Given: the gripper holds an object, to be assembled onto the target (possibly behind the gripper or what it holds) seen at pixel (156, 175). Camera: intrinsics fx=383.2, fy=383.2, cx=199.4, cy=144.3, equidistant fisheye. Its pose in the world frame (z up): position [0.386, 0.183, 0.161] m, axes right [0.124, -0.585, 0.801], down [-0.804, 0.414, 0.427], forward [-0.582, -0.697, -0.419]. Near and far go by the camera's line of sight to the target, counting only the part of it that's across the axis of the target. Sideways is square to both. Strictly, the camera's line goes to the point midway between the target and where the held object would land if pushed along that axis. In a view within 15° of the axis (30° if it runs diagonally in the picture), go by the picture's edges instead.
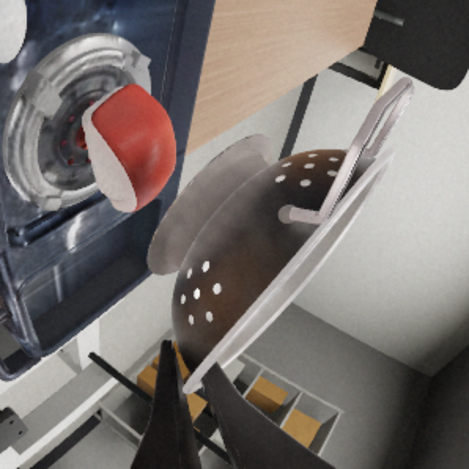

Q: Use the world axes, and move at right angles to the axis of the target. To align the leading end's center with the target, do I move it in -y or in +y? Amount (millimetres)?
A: 5 mm -y
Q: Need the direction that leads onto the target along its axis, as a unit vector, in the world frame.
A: [0.00, 0.00, -1.00]
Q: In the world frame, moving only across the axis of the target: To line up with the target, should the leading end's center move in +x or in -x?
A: -x
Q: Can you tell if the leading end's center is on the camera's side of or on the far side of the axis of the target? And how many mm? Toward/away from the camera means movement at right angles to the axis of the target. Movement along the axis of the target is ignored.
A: 8 mm to the camera's side
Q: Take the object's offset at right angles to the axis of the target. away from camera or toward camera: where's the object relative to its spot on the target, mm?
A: toward camera, 8 mm
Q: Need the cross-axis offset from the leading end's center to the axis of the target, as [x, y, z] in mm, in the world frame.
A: [-6.5, -4.8, 0.0]
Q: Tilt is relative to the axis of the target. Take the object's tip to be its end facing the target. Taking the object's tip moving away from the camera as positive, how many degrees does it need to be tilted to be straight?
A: -2°
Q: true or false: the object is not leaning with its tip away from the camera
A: false
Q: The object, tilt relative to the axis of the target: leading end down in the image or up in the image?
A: up
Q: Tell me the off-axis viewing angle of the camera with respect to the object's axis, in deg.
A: 70
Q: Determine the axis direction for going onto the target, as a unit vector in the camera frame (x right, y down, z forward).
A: [-0.80, -0.43, 0.42]
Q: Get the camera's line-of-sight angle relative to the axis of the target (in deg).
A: 62
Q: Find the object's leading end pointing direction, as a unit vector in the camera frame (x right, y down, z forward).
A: [-0.70, -0.55, 0.46]
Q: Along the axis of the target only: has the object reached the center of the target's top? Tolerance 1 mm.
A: no
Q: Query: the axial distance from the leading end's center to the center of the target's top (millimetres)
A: 30
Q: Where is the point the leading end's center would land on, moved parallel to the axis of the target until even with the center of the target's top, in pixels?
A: (149, 168)
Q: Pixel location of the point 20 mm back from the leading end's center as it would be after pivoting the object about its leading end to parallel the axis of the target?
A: (264, 237)
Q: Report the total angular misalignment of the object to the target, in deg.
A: 10
